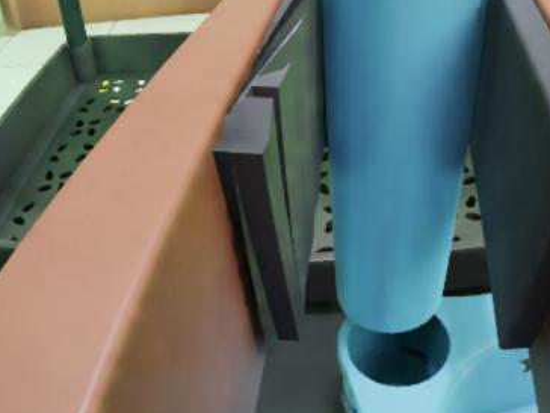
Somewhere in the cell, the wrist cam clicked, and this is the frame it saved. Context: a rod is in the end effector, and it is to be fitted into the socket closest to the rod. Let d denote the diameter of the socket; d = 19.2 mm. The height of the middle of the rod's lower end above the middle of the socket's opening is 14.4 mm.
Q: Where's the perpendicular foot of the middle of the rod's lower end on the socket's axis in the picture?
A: (402, 299)
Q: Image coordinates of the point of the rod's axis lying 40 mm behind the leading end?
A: (400, 88)
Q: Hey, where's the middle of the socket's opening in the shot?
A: (398, 341)
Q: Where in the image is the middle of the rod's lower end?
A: (389, 295)
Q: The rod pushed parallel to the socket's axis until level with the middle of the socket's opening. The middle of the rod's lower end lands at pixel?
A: (386, 338)
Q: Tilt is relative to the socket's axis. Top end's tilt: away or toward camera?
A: away
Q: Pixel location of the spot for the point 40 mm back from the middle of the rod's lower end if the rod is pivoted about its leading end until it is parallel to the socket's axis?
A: (399, 98)
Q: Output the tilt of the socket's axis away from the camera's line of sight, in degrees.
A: 31 degrees
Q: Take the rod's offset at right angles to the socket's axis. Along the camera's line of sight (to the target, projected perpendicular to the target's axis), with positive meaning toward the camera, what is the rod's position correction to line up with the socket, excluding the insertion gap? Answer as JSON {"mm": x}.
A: {"mm": 0.7}
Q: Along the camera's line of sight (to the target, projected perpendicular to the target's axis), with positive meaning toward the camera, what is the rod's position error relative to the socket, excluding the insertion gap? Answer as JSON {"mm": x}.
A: {"mm": -0.7}
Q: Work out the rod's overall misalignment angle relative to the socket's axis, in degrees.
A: 4 degrees
